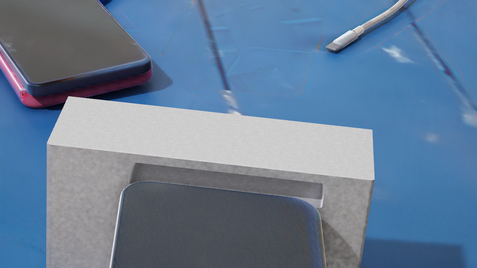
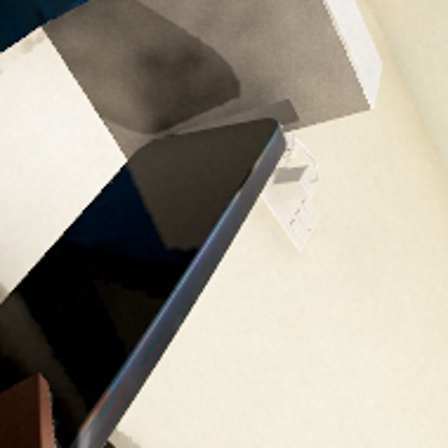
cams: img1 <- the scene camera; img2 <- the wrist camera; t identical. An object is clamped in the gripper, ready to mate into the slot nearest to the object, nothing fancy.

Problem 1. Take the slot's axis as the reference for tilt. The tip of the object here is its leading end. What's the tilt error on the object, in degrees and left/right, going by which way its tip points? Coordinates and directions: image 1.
5° left
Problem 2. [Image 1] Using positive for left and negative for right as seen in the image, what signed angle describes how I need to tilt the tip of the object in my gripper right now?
-5°
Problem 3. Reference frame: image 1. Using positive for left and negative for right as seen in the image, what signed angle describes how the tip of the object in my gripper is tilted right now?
5°
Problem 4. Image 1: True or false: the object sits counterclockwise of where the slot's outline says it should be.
False.
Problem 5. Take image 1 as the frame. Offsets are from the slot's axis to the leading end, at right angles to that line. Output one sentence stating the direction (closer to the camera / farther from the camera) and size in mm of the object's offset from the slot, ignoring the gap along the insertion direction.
The object is 1.6 mm farther from the camera.
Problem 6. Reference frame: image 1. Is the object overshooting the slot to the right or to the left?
left
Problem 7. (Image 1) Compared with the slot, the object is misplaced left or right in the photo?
Left
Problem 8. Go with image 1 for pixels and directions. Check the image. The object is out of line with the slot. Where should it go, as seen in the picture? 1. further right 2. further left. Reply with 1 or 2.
1
